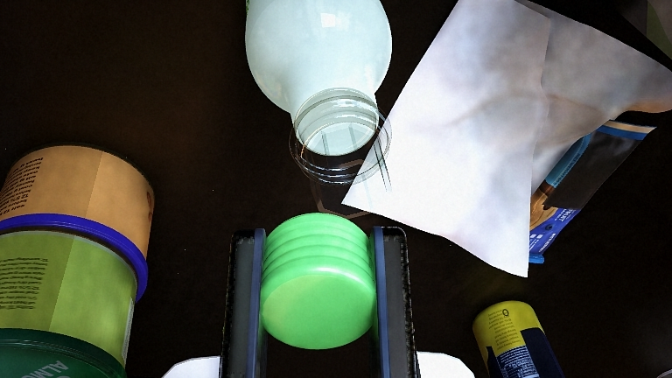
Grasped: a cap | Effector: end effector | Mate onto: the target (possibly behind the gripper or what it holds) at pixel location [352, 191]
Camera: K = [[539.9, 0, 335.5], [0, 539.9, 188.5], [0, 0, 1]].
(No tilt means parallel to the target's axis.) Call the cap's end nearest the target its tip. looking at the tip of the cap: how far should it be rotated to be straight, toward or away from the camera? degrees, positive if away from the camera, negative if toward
-8.2°
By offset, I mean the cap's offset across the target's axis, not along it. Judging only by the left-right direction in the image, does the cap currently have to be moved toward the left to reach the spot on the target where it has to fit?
No
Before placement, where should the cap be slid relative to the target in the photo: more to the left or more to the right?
It should be slid more to the right.
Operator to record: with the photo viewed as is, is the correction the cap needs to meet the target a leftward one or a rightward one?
Rightward
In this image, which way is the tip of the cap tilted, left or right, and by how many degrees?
Right, 5.2 degrees
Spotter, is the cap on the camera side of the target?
No
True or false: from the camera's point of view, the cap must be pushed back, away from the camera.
False
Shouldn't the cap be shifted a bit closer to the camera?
Yes
